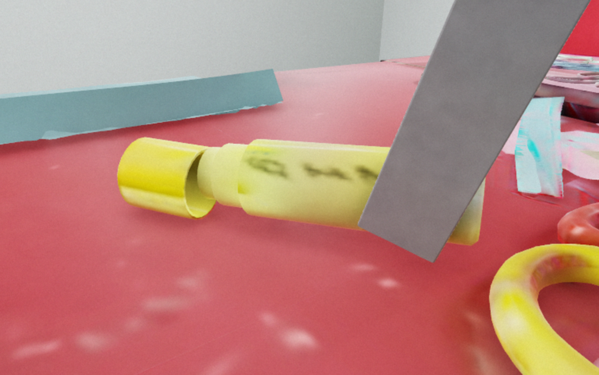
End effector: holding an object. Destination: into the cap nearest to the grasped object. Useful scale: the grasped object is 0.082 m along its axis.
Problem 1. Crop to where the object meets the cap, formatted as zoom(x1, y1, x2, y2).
zoom(140, 0, 440, 300)
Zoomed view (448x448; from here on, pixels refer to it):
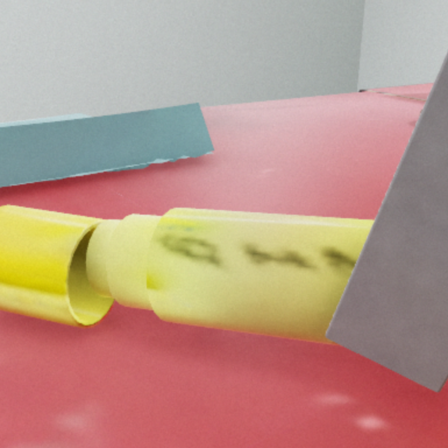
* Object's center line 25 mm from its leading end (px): (211, 268)
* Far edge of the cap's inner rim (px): (120, 277)
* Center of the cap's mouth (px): (96, 274)
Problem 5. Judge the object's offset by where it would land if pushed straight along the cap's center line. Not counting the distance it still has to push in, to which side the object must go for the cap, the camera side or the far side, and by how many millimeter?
To the camera side, 2.1 mm.
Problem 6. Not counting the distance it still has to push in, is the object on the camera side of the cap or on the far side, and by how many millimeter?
On the far side, 2.1 mm.
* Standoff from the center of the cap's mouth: 1.2 mm
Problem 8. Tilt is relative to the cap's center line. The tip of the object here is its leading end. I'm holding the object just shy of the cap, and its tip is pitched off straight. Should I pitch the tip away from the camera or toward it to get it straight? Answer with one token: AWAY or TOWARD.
TOWARD
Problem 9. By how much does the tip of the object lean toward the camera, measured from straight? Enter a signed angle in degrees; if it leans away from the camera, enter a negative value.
-3.0°
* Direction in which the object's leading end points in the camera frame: [-0.92, -0.10, 0.37]
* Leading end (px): (109, 258)
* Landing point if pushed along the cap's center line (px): (104, 257)
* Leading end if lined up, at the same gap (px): (101, 274)
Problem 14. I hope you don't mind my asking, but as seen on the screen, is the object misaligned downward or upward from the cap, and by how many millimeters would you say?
Upward, 3.9 mm
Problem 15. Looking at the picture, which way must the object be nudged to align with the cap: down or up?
Down
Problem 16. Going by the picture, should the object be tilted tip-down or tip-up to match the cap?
tip-up
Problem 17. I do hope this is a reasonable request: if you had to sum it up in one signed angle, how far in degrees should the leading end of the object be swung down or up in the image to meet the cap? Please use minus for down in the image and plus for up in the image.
+3.4°
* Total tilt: 4.6°
